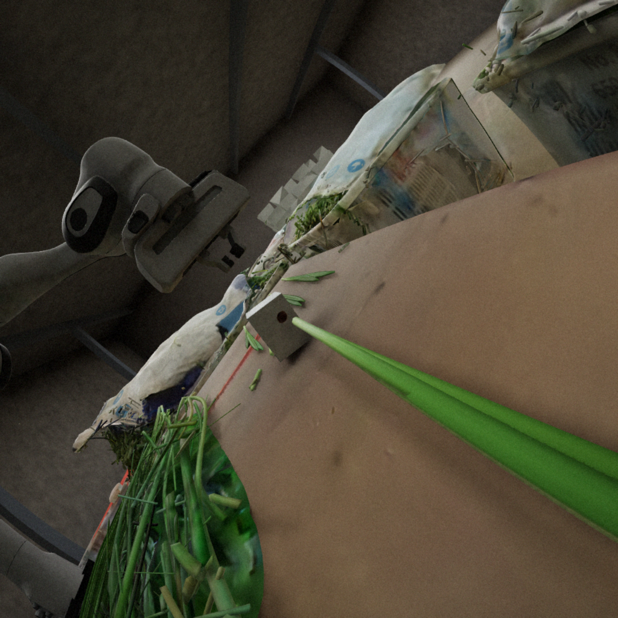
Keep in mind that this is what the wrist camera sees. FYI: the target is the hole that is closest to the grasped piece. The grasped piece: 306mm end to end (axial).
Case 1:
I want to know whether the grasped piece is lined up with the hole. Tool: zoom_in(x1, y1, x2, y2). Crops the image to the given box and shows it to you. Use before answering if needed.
zoom_in(240, 270, 340, 370)
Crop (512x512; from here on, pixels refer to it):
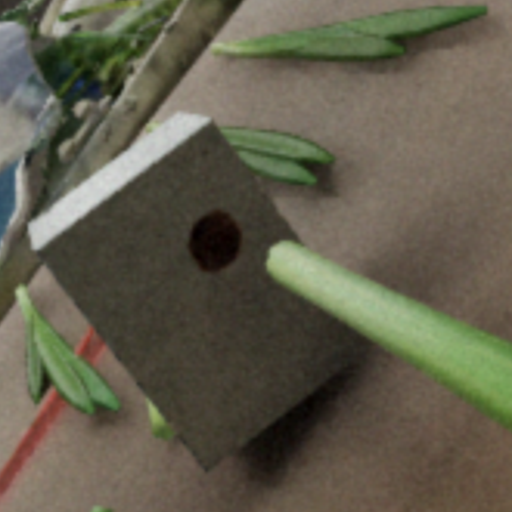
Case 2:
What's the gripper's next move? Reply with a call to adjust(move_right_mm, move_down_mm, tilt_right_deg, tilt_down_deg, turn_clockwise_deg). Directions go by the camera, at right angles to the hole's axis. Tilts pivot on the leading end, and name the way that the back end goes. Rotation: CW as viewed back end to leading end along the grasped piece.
adjust(-5.6, -0.8, -1, 0, 0)
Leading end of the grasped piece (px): (282, 260)
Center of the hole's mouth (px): (215, 241)
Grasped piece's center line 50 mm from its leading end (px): (408, 331)
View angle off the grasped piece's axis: 13°
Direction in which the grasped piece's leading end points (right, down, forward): [-0.24, -0.08, 0.97]
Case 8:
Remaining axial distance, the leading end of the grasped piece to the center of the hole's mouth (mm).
Can't tell exactly when looking along the axis: roughly 9 to 29 mm. A side view would help.
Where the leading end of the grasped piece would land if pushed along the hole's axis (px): (262, 247)
